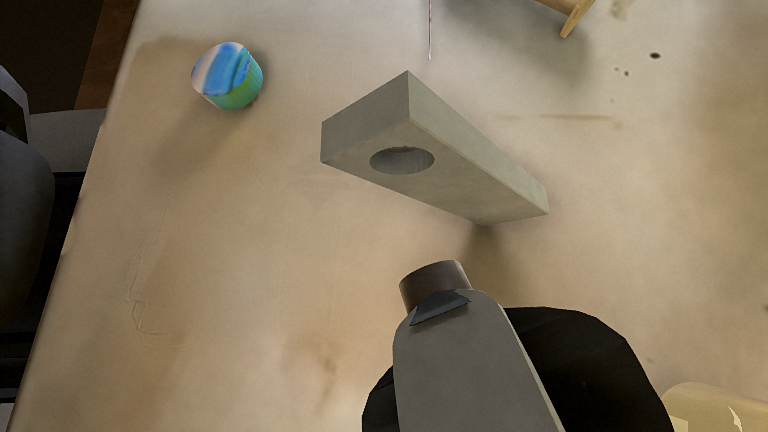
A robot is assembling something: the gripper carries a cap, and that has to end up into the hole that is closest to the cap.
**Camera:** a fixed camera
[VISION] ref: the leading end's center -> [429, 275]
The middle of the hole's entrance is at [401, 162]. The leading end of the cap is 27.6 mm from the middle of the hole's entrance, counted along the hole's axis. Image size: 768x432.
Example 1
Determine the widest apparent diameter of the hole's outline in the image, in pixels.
65

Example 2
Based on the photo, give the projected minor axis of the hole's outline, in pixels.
28

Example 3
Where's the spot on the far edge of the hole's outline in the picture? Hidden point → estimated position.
[403, 174]

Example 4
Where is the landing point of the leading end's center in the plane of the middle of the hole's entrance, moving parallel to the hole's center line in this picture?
[423, 164]

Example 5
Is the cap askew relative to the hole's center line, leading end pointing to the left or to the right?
left

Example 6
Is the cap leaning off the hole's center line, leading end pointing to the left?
yes

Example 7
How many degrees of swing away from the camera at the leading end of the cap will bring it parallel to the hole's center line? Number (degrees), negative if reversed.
-14.0

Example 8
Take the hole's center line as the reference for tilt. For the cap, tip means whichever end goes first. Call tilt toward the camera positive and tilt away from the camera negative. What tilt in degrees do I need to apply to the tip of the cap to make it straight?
+14.0°

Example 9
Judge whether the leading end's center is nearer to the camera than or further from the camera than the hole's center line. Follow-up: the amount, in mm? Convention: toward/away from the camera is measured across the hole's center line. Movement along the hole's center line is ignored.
2 mm further

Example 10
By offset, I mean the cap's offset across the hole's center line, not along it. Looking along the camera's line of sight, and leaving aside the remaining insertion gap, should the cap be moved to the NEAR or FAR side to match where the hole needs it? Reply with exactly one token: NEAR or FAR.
NEAR
